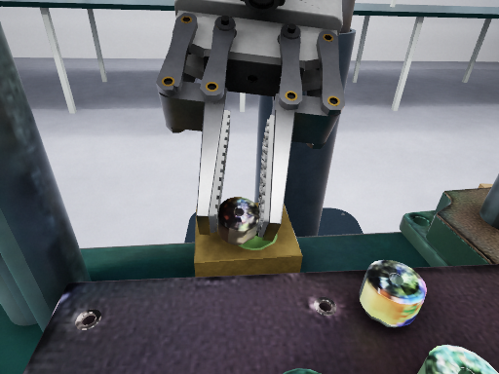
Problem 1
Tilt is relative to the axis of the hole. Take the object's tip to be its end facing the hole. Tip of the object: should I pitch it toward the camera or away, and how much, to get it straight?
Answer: Toward, 16°
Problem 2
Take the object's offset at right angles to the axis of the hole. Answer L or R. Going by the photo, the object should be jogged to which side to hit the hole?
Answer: R
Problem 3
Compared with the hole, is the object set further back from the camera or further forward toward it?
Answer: Further forward
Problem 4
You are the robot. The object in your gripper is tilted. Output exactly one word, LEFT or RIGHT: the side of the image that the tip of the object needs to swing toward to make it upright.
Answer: RIGHT
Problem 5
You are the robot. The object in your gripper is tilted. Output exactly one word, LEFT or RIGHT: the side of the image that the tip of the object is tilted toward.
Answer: LEFT
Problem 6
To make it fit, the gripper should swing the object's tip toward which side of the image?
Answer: Right
